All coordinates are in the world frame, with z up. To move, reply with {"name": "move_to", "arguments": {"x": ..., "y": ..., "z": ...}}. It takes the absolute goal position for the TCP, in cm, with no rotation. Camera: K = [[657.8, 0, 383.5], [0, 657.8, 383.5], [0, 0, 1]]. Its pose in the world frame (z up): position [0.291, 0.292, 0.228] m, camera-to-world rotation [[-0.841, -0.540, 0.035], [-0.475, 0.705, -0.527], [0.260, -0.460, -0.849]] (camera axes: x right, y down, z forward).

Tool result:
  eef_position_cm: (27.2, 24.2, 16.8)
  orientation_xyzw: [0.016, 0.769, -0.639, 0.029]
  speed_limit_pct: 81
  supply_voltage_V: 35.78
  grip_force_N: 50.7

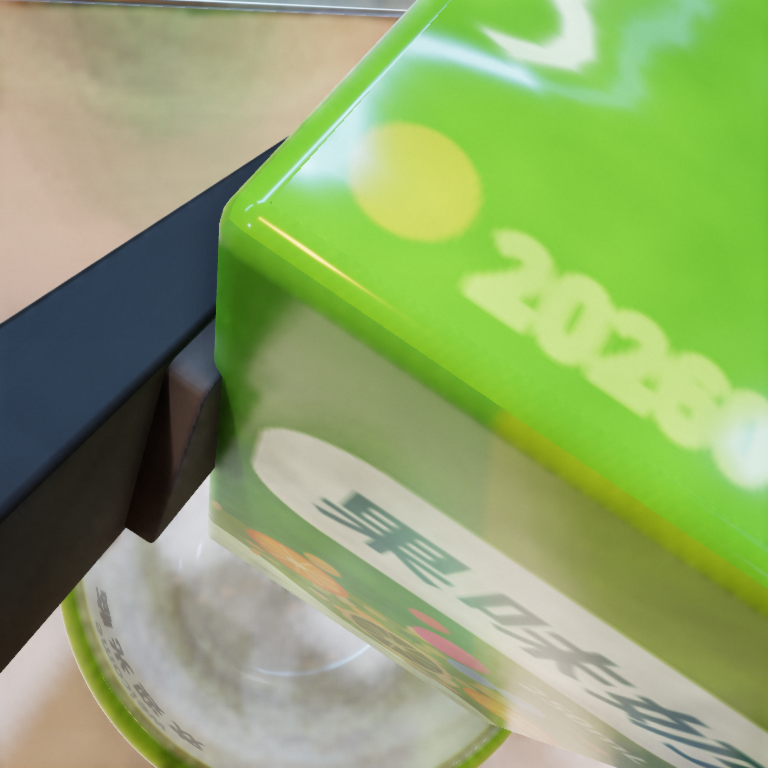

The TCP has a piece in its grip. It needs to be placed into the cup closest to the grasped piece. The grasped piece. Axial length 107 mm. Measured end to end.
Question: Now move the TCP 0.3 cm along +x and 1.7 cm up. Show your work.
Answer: Now at (27.2, 24.2, 16.8)
Move by (0.3, 0.0, 1.7)
x: 27.2 + 0.3 = 27.5
y: 24.2 + 0.0 = 24.2
z: 16.8 + 1.7 = 18.5
=> {"name": "move_to", "arguments": {"x": 27.5, "y": 24.2, "z": 18.5}}
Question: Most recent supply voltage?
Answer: 35.78 V
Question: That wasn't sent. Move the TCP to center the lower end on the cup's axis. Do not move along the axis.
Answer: {"name": "move_to", "arguments": {"x": 28.4, "y": 24.2, "z": 16.8}}
